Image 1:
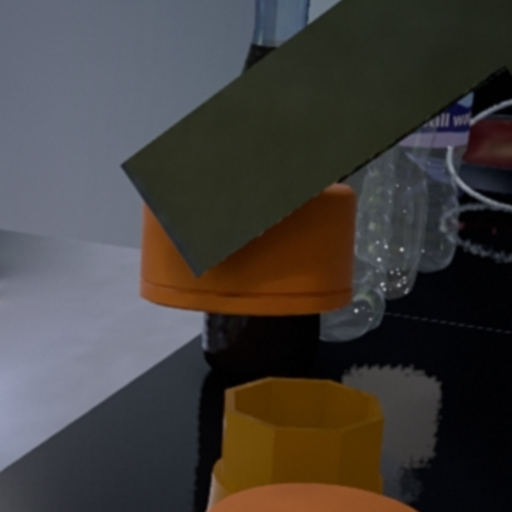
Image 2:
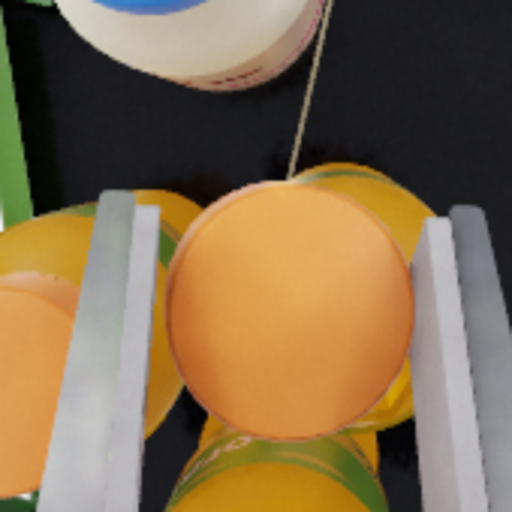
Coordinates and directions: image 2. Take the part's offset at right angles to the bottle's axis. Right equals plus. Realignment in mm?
10 mm
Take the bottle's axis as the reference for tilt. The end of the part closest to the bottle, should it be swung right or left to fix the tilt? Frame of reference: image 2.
It should be swung right.
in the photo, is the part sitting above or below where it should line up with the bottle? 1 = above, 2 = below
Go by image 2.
1
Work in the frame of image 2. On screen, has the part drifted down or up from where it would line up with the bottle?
Up
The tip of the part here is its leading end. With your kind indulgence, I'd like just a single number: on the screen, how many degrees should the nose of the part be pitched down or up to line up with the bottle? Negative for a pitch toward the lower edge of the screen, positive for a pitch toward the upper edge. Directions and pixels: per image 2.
+2°
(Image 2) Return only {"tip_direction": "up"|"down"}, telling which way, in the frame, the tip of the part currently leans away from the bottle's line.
{"tip_direction": "down"}
